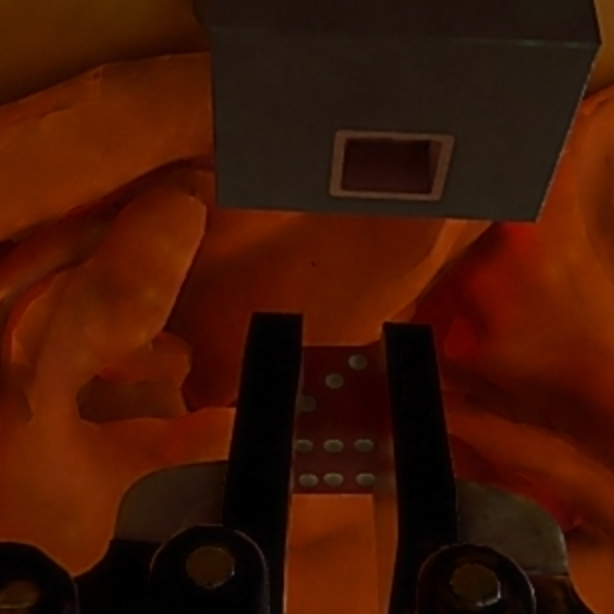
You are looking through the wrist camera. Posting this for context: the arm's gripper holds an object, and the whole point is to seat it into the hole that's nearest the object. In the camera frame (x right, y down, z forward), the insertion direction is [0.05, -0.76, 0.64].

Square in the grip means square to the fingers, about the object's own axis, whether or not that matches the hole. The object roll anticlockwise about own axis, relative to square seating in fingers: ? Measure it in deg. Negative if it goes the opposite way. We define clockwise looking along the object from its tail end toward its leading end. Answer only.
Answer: 6

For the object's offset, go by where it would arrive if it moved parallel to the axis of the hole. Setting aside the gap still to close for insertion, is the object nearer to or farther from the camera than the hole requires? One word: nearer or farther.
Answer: farther

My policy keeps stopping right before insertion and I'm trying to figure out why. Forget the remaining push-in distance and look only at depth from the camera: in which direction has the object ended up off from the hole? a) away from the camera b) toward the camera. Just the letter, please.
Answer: a

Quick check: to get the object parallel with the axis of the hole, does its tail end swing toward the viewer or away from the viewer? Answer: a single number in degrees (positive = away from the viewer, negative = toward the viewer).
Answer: 15

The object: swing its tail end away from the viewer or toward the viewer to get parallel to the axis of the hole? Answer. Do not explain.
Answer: Away

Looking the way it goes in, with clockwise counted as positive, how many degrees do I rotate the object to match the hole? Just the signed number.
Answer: +6

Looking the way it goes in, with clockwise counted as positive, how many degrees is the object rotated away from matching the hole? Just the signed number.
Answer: -6
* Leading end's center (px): [335, 377]
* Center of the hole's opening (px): [389, 166]
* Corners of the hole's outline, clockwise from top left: [345, 136], [443, 141], [431, 194], [339, 190]
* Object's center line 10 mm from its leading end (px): [334, 436]
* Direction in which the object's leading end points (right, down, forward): [0.06, -0.57, 0.82]
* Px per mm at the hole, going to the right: 6.3
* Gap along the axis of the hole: 34.4 mm
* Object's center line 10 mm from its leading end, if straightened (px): [334, 447]
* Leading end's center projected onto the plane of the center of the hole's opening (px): [336, 175]
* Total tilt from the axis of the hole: 15°
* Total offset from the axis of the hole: 8.8 mm
